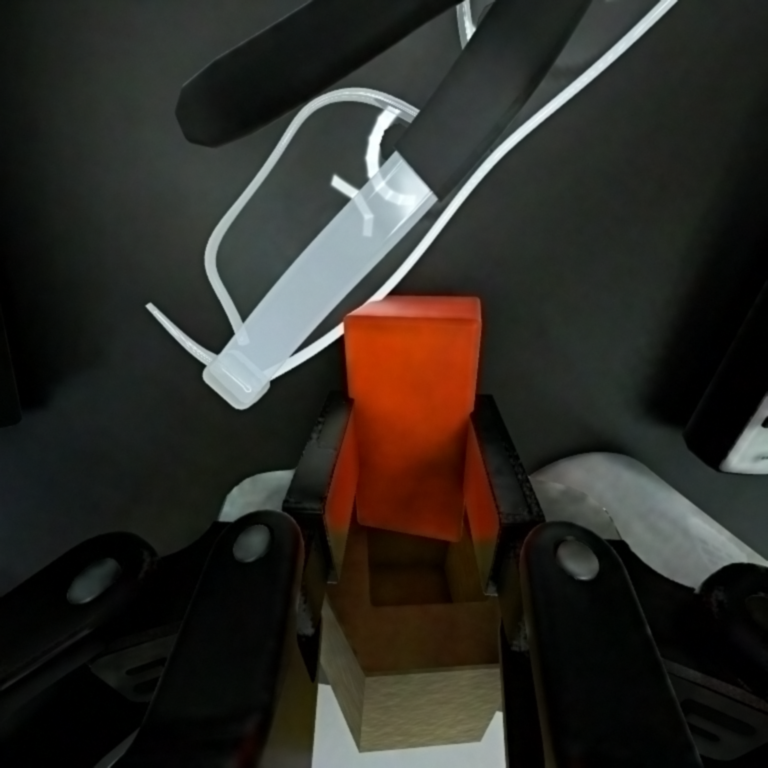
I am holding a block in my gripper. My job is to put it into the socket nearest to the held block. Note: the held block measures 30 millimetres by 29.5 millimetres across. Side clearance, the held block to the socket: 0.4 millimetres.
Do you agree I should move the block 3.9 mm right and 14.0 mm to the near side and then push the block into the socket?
No. Tilt the block's tail end 6° right and 3° to the near side, pivoting on its leading end. Roll it 19° counterclockwise, as seen from its tail end. Then make that move, and slide it straight in.
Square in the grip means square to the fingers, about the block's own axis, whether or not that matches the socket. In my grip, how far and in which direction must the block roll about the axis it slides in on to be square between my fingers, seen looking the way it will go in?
10° counterclockwise
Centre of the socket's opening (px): (420, 547)
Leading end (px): (415, 498)
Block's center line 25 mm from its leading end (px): (416, 430)
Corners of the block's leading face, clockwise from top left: (382, 463), (464, 475), (460, 545), (356, 526)
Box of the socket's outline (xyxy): [365, 504, 491, 607]
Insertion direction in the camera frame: [-0.07, 0.88, 0.46]
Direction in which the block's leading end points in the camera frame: [0.02, 0.92, 0.40]
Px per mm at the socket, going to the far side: 3.1
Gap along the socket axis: 4.1 mm
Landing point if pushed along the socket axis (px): (414, 507)
